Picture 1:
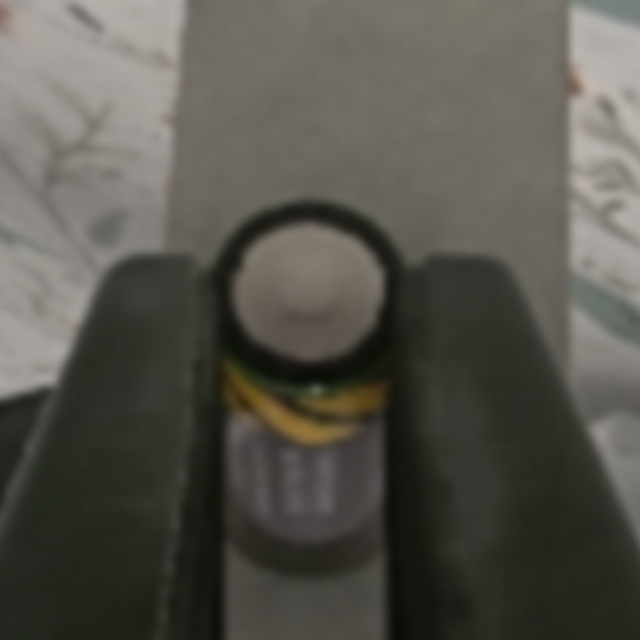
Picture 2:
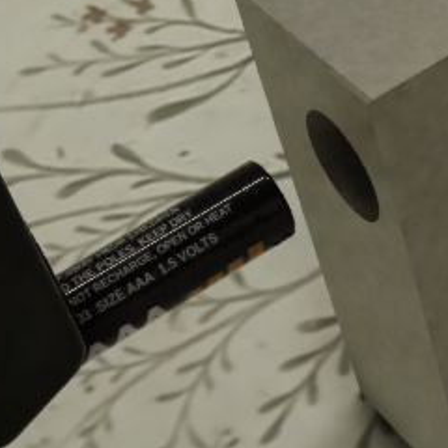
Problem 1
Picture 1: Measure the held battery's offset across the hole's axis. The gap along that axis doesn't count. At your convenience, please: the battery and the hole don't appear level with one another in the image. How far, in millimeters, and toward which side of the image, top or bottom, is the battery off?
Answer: Toward the bottom, 1.6 mm
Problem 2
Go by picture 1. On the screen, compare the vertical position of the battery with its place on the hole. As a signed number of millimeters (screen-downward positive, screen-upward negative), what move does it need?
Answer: -1.6 mm
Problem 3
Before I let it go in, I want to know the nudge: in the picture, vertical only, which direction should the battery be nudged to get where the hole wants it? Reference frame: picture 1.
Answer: Up
